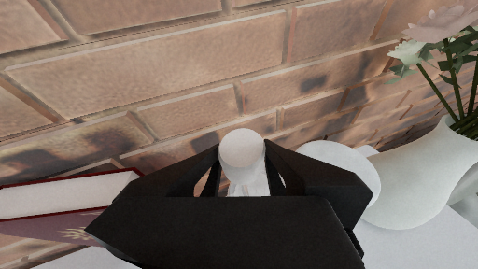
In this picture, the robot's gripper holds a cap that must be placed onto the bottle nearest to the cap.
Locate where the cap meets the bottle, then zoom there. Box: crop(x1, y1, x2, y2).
crop(200, 120, 300, 220)
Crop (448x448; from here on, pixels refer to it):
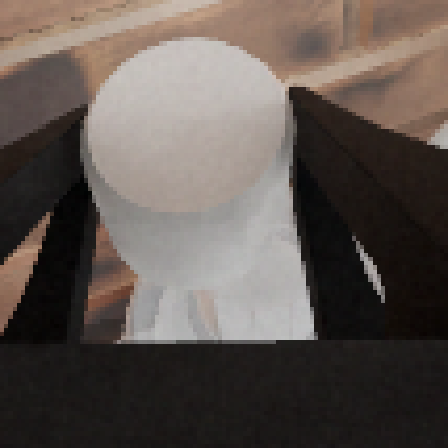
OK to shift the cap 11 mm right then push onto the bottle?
Not yet. Swing the cap's top 2° left and 7° to the far side, pivoting on its lower end. Then make that move, and push it straight on.
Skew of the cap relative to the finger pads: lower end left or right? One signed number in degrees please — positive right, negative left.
0
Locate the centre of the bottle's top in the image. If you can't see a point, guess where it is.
[254, 240]
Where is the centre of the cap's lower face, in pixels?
[195, 196]
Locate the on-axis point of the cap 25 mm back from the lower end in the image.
[186, 132]
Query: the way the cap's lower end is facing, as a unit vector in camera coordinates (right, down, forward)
[0.08, 0.60, 0.79]
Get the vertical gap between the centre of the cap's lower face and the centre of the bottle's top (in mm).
20 mm
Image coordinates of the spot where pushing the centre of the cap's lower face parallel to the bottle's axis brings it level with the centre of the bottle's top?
[204, 243]
